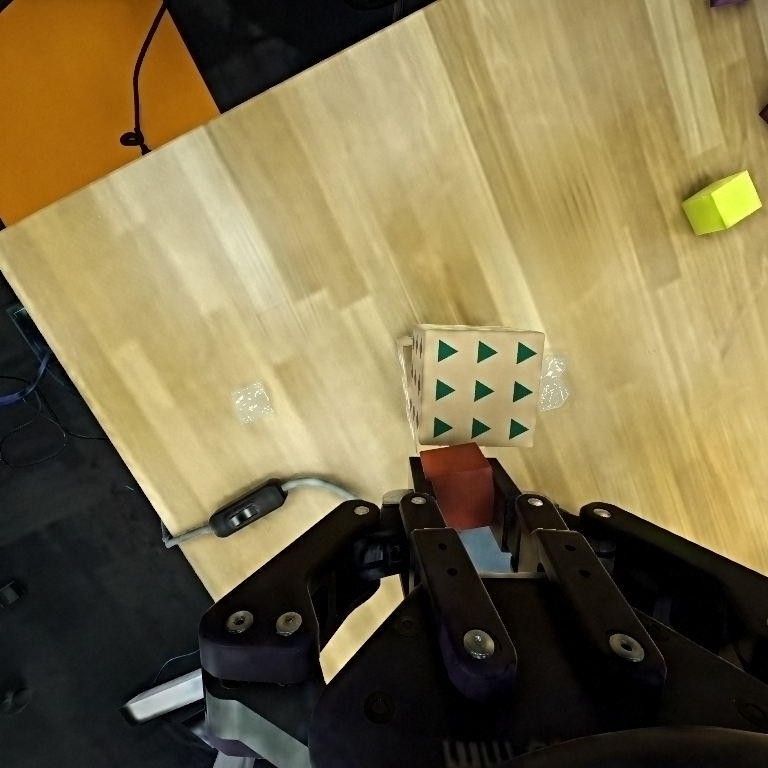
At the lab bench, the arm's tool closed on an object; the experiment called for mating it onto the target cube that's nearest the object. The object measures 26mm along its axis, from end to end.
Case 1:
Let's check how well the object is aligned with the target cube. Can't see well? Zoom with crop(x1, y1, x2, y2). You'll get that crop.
crop(280, 270, 730, 720)
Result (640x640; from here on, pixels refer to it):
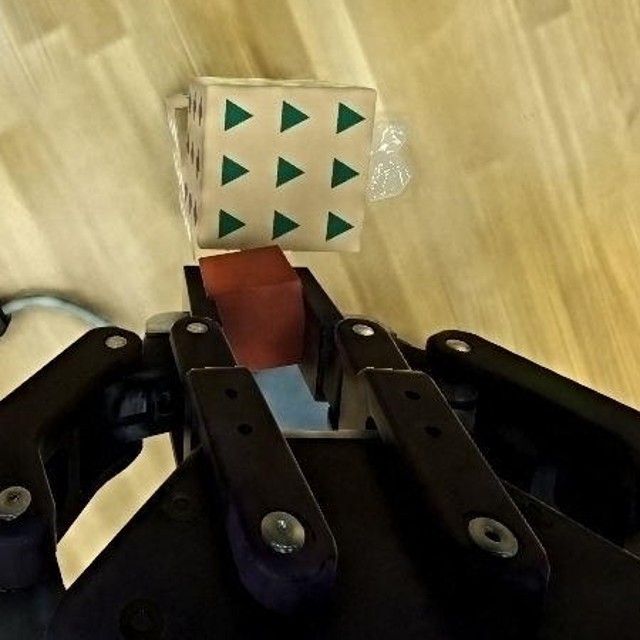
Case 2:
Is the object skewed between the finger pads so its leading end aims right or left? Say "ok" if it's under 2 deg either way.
ok
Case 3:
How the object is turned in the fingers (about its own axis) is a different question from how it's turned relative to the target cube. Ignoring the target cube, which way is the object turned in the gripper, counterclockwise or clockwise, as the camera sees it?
It's turned counterclockwise in the gripper.
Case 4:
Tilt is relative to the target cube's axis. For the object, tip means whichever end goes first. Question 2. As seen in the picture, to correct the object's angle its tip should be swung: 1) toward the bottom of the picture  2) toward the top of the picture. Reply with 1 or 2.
1
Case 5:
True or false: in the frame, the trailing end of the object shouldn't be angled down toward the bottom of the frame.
True
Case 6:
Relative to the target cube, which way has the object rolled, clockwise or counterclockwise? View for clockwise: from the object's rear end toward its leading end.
counterclockwise
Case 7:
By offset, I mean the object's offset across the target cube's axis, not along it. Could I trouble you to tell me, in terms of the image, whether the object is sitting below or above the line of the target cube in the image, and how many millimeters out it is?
Below, 35 mm
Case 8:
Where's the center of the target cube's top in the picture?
[286, 172]
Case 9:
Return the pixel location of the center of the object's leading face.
[243, 286]
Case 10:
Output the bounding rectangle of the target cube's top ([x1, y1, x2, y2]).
[198, 85, 379, 253]
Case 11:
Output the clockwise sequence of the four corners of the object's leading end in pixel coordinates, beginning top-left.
[197, 257], [278, 243], [288, 315], [210, 328]
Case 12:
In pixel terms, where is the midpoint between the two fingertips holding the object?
[244, 295]
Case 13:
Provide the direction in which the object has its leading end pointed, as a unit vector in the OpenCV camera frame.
[0.00, -0.23, 0.97]
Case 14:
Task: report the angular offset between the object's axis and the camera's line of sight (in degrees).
28
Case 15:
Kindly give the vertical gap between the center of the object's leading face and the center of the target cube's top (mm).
7
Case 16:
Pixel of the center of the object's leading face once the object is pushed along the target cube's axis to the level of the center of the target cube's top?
[239, 278]
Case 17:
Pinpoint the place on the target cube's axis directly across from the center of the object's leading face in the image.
[292, 177]
